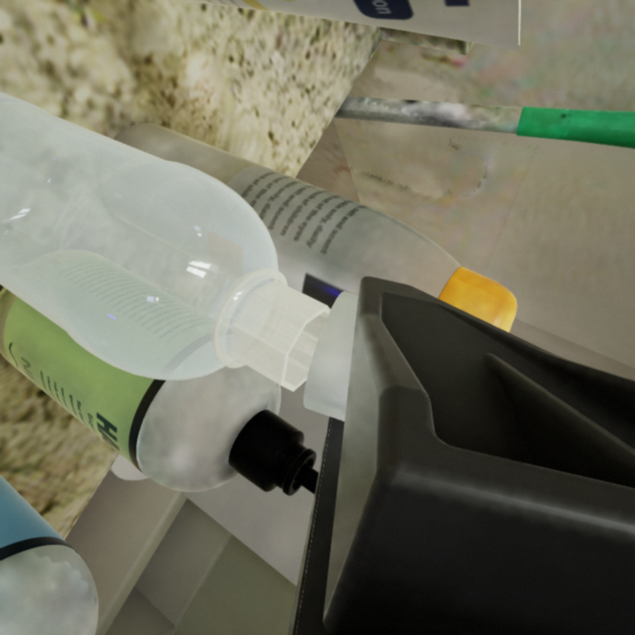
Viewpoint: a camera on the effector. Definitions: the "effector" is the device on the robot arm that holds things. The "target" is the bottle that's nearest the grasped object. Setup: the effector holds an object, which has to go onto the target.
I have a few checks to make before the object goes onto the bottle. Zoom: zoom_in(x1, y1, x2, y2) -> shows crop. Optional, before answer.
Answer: zoom_in(200, 240, 430, 470)
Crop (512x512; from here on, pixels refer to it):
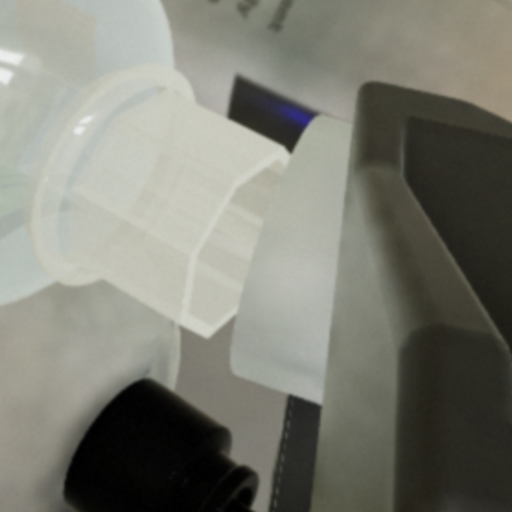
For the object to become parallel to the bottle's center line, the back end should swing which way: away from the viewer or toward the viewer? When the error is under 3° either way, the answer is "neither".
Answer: toward
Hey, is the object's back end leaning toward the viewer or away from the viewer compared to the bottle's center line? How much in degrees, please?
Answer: away, 11.6°
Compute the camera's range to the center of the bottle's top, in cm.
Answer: 10.9 cm
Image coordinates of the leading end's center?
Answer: (279, 243)
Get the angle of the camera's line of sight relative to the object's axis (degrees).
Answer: 81.6°
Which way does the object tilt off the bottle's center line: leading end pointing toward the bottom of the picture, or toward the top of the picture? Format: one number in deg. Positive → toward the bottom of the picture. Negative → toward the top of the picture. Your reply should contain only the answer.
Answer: 9.4
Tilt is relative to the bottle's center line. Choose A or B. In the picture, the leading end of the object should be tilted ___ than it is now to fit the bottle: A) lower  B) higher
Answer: B
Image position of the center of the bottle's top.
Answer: (244, 244)
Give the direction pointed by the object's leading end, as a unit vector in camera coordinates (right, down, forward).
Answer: [-0.93, -0.30, 0.19]
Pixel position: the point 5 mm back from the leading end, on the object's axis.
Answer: (323, 258)
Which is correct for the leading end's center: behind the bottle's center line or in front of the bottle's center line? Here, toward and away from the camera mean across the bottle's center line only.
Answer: in front
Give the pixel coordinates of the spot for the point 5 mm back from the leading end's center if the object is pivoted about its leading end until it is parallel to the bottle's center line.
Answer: (319, 264)
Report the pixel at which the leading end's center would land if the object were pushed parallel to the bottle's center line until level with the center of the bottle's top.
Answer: (246, 226)
